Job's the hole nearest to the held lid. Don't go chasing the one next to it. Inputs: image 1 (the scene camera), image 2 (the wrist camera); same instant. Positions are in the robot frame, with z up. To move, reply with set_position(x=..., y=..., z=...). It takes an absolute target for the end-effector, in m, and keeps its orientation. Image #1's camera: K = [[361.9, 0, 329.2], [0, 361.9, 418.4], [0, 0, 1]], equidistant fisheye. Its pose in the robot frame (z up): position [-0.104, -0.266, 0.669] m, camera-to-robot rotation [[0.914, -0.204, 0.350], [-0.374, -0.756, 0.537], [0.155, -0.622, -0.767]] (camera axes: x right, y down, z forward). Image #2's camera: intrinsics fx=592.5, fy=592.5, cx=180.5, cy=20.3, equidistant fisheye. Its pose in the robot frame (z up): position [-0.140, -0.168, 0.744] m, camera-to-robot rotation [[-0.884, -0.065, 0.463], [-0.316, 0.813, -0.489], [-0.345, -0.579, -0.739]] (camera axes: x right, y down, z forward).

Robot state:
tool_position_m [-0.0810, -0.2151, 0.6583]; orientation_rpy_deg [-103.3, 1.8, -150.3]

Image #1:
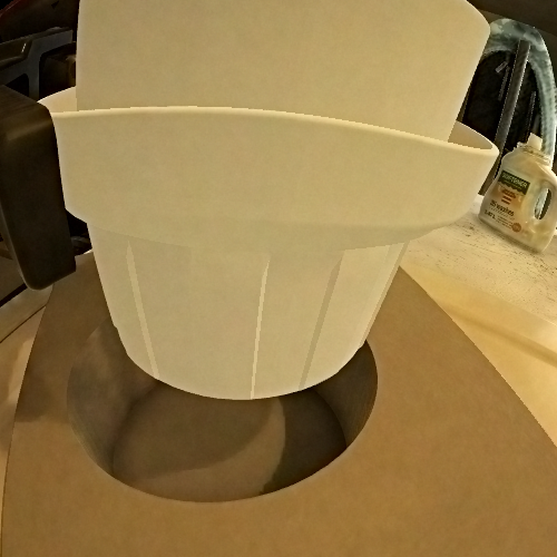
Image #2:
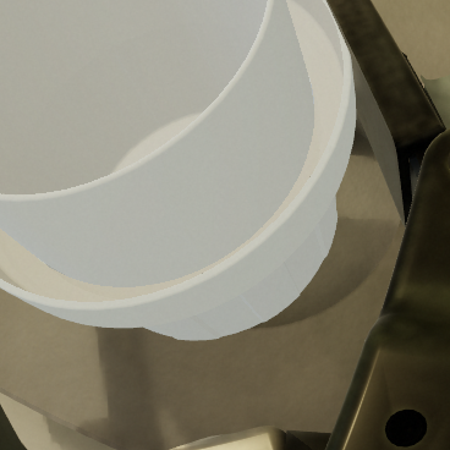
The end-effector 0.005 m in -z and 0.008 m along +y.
set_position(x=-0.0810, y=-0.2071, z=0.6533)

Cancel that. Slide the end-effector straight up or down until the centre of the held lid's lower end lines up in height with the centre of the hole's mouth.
set_position(x=-0.0810, y=-0.2151, z=0.6528)
